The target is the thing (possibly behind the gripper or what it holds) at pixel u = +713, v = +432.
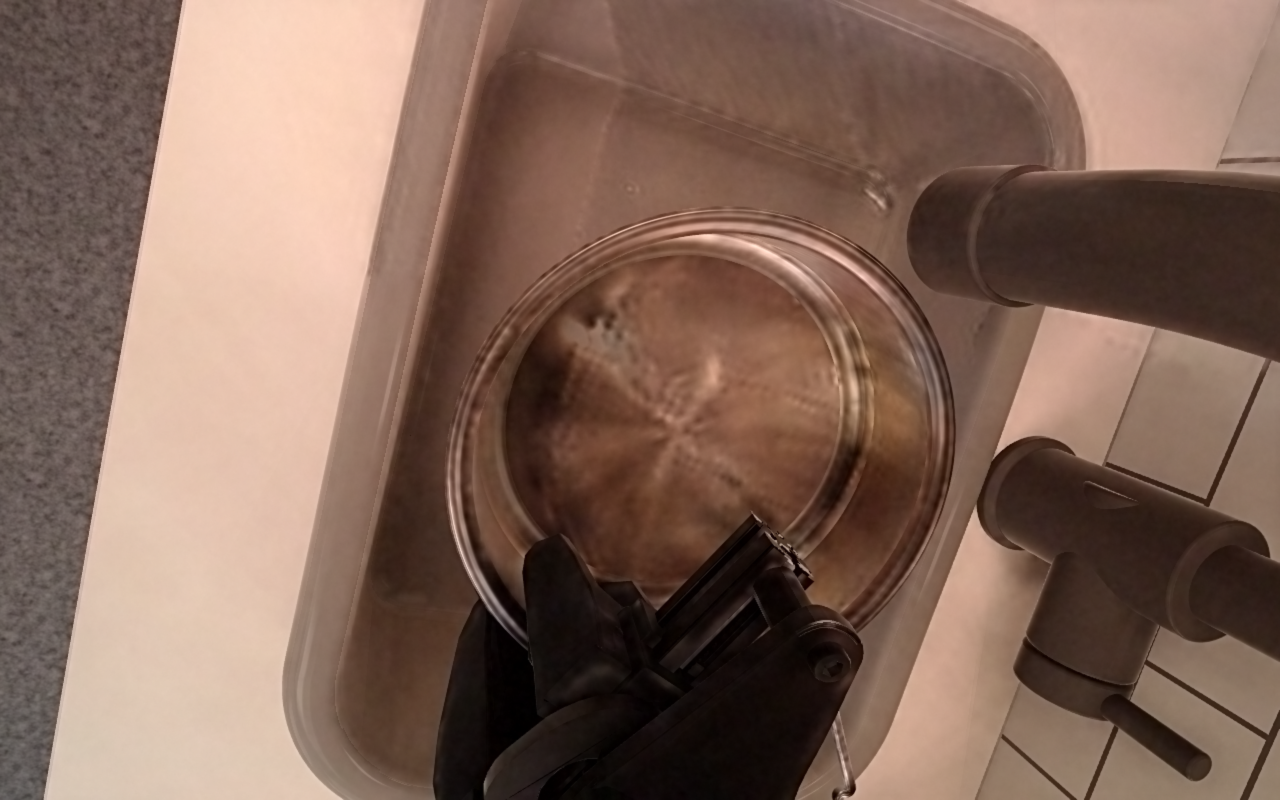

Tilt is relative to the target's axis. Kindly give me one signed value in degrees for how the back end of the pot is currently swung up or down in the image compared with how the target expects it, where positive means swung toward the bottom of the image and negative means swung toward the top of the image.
+3°
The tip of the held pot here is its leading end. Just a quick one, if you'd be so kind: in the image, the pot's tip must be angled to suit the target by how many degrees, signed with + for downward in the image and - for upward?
+3°
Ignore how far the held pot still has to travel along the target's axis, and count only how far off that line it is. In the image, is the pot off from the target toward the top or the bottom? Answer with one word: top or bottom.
top
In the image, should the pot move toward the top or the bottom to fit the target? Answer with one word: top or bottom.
bottom
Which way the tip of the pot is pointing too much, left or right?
It points too much to the right.
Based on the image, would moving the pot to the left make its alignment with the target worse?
Yes
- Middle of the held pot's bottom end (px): (676, 426)
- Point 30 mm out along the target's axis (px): (762, 468)
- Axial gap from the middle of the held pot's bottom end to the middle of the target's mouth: 29.1 mm
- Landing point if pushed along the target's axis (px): (639, 395)
